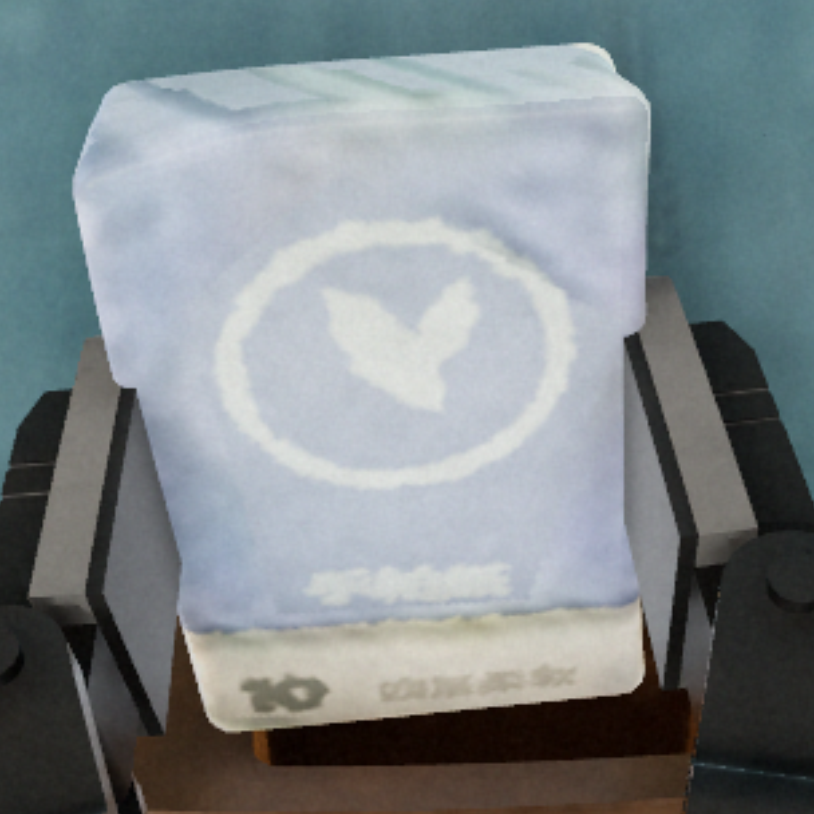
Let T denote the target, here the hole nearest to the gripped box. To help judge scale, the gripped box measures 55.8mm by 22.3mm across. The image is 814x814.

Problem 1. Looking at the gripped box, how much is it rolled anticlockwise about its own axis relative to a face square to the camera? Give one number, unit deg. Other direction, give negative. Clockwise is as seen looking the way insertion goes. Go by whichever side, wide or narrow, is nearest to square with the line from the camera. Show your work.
Across its leading end, its midline runs from (209, 679) to (627, 641)
Square to the camera, that would run from (209, 685) to (626, 636)
So it's rolled about 2° clockwise
=> -2

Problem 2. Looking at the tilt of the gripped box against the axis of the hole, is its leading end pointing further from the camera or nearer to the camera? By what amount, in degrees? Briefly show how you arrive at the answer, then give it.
If it were straight, the gripped box would be seen about 54° from end-on
It's seen about 45° from end-on
Its rear end leans 54 - 45 = 9° nearer to the camera, so its leading end points further from the camera
=> 9 degrees further

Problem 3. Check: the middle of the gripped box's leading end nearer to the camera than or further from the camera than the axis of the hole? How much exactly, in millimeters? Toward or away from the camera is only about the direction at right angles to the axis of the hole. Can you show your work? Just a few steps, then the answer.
Leading end at (417, 663), hole at (482, 696)
Gap along the axis ≈ 3.9 mm
Pushed straight in, it lands at (418, 688)
Its miss has a component of 10.4 px further from the camera
Scale that way ≈ 4.73 px/mm
Offset = 10.4 / 4.73 = 2.2 mm
=> 2.2 mm further

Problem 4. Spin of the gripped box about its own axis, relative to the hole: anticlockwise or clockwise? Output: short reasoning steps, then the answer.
Across its leading end, its midline runs from (209, 679) to (627, 641)
Matched to the hole, that would run from (210, 674) to (628, 647)
So it's rolled about 2° anticlockwise
=> anticlockwise

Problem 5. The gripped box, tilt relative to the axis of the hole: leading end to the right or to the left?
right

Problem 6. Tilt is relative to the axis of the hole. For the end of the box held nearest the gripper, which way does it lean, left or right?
left

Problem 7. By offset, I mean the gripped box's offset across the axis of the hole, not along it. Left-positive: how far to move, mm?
-8.0 mm

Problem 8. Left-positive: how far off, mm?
8.0 mm

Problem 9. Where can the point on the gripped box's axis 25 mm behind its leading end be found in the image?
(399, 508)

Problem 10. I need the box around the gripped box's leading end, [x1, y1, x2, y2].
[212, 616, 635, 738]

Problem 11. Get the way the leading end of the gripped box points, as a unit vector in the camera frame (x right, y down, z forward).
[0.12, 0.85, 0.51]

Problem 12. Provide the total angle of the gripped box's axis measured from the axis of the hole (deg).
9
